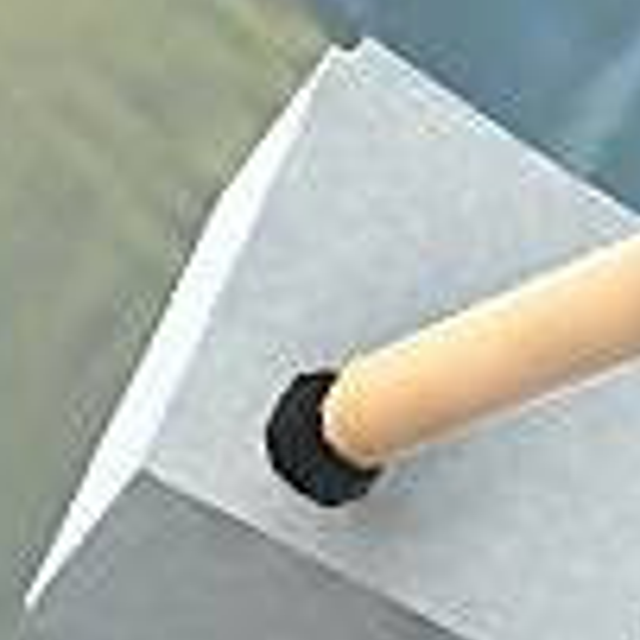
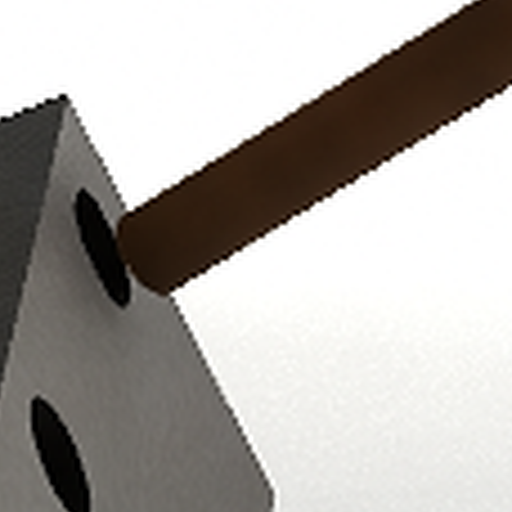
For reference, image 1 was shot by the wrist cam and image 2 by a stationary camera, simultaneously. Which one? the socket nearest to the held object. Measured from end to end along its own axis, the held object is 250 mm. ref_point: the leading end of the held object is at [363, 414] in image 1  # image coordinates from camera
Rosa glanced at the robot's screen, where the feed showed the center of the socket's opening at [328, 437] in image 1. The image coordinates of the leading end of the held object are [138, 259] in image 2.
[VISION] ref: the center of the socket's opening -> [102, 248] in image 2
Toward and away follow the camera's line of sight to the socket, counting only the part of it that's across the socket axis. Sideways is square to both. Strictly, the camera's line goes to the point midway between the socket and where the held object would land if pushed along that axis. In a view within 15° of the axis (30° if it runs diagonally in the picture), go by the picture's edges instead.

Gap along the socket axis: 0.25 cm
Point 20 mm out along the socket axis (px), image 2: [337, 156]
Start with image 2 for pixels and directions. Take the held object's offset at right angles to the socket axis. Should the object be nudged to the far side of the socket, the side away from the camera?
Yes
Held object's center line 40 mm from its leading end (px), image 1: [625, 304]
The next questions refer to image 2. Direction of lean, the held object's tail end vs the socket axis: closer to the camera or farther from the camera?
Closer
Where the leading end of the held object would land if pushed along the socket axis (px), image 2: [108, 270]
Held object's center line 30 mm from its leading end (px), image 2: [444, 72]
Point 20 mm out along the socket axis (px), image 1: [438, 310]
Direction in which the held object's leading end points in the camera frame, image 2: [-0.81, 0.43, 0.40]
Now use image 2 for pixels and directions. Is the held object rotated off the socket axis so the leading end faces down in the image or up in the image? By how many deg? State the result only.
Down, 9°
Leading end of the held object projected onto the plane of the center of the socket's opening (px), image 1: [350, 429]
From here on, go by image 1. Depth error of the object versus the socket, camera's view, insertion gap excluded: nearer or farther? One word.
farther
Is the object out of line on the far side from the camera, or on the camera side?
On the far side from the camera, 1.7 mm.
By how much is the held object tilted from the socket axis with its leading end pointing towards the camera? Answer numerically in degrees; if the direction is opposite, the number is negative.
-10
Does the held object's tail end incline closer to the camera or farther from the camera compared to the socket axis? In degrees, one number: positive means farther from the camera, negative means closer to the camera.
-10
